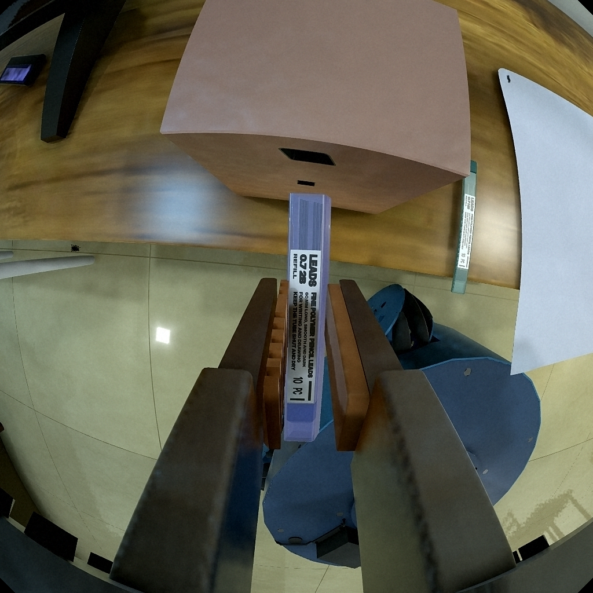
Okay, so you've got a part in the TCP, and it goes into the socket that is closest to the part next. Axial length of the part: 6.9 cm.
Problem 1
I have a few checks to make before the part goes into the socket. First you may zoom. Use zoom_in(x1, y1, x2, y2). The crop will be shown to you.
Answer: zoom_in(170, 110, 430, 370)
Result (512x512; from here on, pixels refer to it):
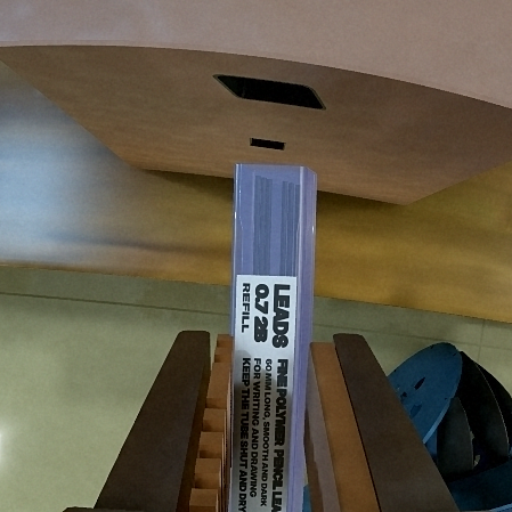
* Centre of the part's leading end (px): (277, 167)
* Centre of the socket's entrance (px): (272, 92)
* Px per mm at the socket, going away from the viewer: 2.5
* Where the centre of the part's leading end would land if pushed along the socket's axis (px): (286, 98)
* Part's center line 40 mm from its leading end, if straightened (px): (235, 470)

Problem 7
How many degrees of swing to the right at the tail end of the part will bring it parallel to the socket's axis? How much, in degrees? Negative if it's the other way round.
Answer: -6

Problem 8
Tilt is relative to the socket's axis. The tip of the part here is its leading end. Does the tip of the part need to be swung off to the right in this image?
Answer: Yes.

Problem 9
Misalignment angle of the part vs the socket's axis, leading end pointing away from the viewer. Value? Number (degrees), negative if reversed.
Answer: 1

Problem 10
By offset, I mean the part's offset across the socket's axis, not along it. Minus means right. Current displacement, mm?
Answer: -1.9 mm

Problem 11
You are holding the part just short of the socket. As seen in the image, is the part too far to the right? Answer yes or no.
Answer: Yes

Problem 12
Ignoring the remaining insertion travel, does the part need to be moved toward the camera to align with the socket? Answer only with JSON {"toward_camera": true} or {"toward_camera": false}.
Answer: {"toward_camera": true}

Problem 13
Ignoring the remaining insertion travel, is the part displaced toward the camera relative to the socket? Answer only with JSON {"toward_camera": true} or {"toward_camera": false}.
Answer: {"toward_camera": false}
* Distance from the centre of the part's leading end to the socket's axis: 2.7 mm
